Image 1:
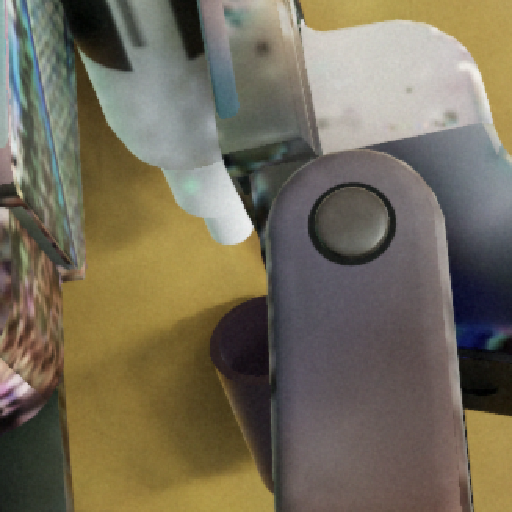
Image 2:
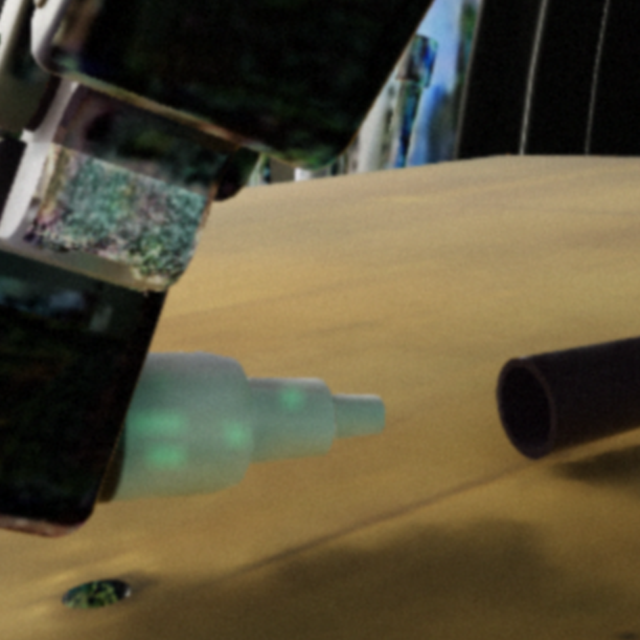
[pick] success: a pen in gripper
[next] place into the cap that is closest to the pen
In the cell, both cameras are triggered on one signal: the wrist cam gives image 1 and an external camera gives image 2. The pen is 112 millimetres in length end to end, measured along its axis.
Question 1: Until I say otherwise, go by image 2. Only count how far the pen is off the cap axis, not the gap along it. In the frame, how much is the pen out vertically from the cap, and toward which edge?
3.7 mm, toward the top edge
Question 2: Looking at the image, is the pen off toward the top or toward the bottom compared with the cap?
It's off toward the top of the image.
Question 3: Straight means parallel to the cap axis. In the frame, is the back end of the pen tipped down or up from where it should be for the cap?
up
